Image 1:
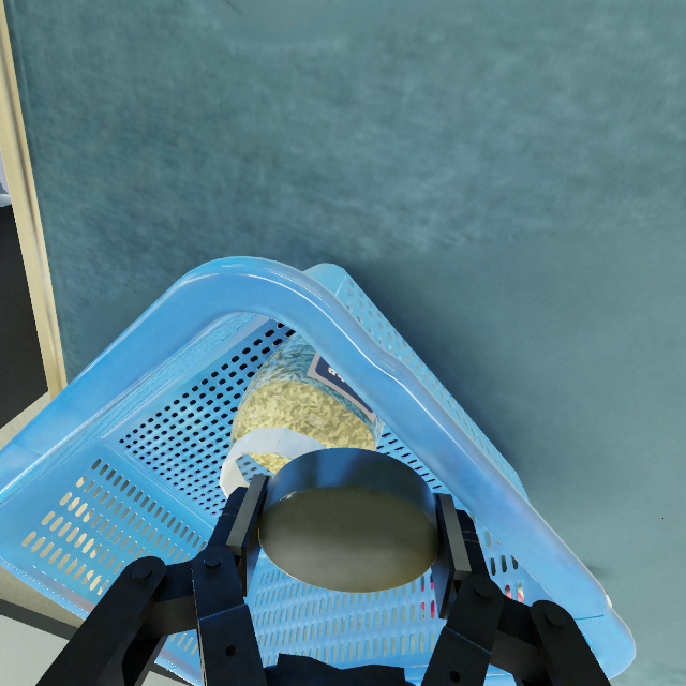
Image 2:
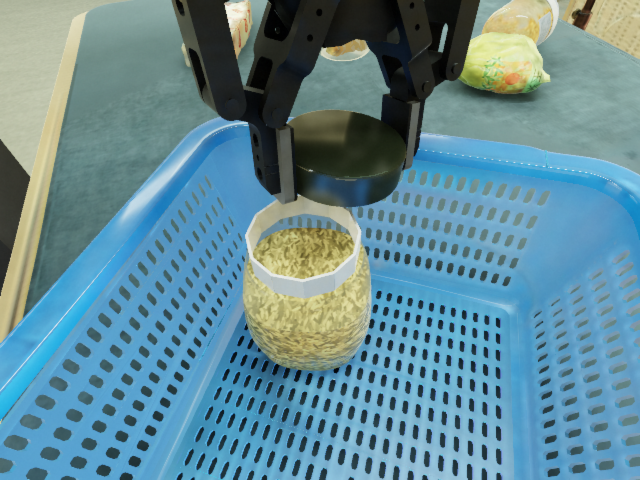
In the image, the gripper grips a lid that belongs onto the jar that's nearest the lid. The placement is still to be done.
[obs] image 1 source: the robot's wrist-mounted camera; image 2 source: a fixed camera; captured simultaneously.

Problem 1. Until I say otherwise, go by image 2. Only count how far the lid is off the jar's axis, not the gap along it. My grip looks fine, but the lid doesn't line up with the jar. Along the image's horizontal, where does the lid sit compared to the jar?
To the right of it.
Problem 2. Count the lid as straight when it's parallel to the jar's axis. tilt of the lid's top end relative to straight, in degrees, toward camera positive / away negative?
-4°
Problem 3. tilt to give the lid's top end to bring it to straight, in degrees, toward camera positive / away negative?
+4°
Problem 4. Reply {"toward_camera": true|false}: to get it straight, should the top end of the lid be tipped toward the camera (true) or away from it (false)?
{"toward_camera": true}
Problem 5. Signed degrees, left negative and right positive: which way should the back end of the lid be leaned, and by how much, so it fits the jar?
-7°
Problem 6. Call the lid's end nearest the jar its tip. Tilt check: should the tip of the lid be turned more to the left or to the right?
right
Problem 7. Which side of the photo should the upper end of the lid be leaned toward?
The left.
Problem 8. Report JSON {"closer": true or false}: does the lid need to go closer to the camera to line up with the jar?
{"closer": true}
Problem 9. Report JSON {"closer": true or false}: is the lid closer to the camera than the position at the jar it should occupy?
{"closer": false}
